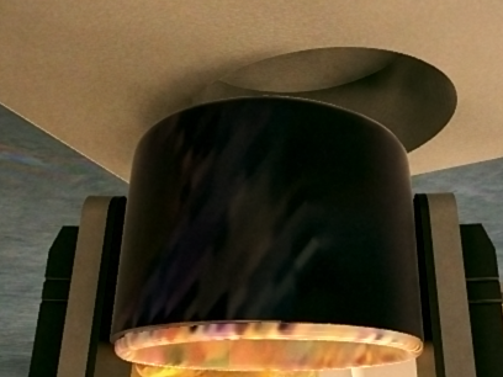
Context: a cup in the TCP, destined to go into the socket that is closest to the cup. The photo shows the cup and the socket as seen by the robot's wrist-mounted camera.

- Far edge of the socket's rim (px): (319, 178)
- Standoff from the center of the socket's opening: 6.9 mm
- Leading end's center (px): (269, 154)
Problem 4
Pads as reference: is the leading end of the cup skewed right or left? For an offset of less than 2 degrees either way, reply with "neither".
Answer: neither
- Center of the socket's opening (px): (318, 126)
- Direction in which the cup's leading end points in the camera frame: [0.02, -0.95, 0.30]
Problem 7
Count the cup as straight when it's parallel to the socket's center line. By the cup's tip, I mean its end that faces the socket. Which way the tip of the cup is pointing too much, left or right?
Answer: It points too much to the right.
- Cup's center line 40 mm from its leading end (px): (265, 346)
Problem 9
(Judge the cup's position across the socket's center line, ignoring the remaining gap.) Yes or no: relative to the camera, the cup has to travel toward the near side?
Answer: No
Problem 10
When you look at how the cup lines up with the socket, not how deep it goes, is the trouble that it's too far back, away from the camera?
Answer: No
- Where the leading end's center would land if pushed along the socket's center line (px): (266, 124)
